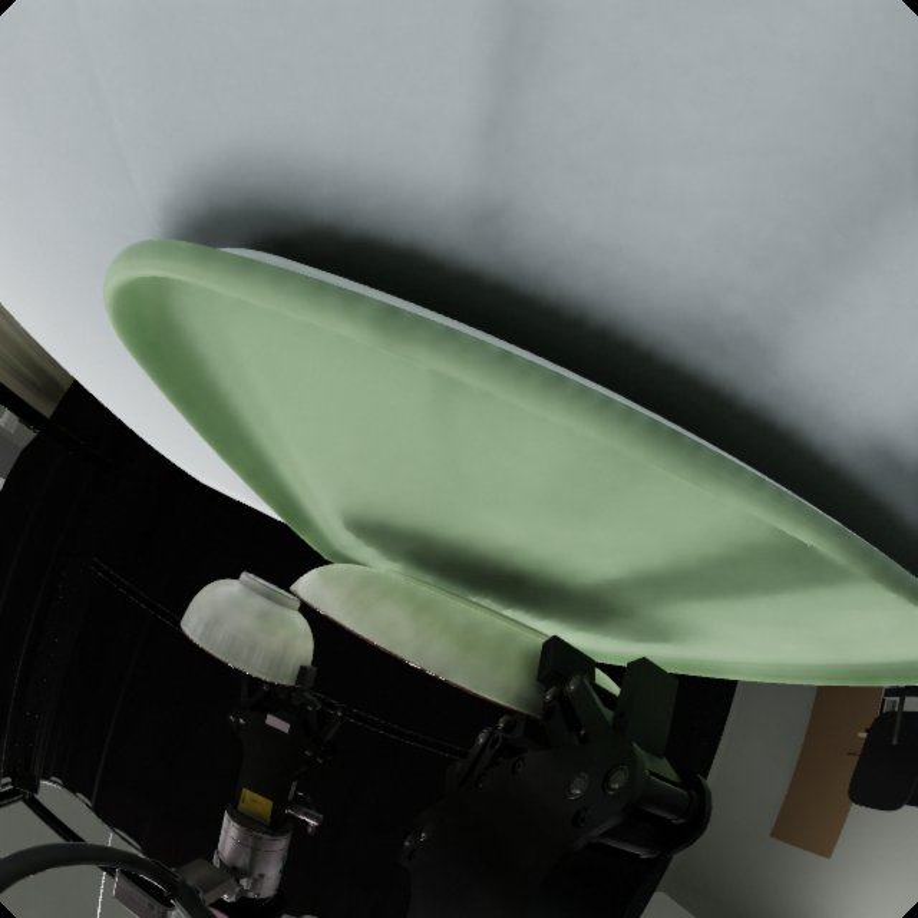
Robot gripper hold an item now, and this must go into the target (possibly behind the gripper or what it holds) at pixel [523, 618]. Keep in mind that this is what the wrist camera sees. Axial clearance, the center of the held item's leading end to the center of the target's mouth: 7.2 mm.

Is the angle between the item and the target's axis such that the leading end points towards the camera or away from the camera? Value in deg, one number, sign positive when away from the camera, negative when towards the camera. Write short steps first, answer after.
If it were straight, the item would be seen about 87° from end-on
It's seen about 85° from end-on
Its back end leans 87 - 85 = 2° towards the camera, so its leading end points away from the camera
Final answer: 2
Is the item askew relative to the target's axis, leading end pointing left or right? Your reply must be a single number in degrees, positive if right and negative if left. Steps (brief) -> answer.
Leading end at (483, 618)
30 mm back along its center line: (457, 672)
If it were straight, that would be at (461, 674)
The difference has a component of 4.5 px left
At about 2.04 px/mm, that's 4.5 / 2.04 = 2.2 mm
Its back end leans asin(2.2 / 30) = 4° that way, so its leading end points right
Final answer: 4
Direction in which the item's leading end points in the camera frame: [0.43, -0.82, 0.38]
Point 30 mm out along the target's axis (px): (503, 673)
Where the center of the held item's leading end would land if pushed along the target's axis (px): (488, 605)
